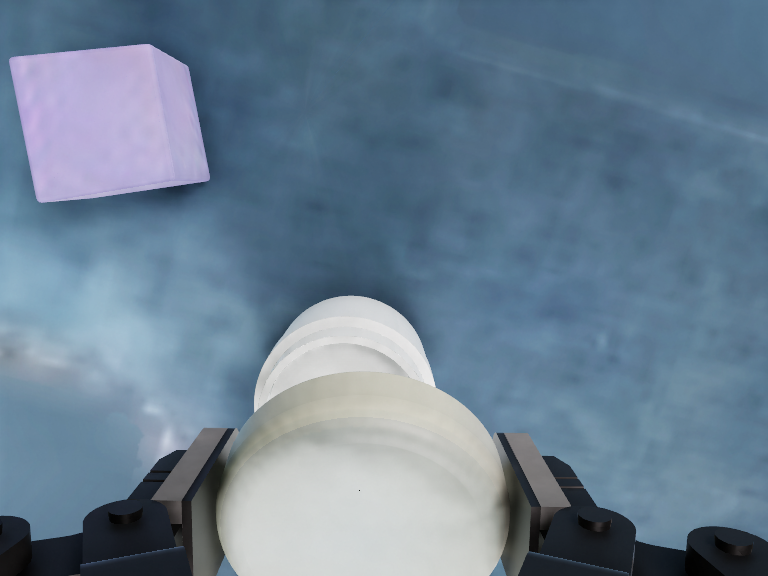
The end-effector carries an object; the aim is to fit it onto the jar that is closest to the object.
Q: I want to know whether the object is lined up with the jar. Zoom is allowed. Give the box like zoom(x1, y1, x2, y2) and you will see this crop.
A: zoom(110, 186, 500, 576)
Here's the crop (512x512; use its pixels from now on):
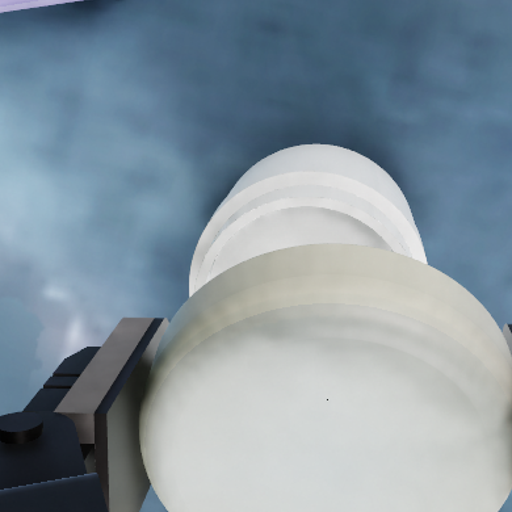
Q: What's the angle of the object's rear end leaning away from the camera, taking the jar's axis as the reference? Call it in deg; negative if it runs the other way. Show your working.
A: If it were straight, the object would be seen about 25° from end-on
It's seen about 41° from end-on
Its rear end leans 41 - 25 = 16° away from the camera, so its leading end points toward the camera
So: 16
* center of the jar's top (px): (307, 307)
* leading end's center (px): (334, 395)
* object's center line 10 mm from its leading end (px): (332, 443)
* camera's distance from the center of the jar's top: 18.3 cm
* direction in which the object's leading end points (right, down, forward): [0.00, -0.43, 0.90]
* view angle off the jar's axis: 20 deg
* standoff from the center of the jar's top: 38.5 mm
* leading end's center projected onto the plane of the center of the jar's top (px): (338, 308)
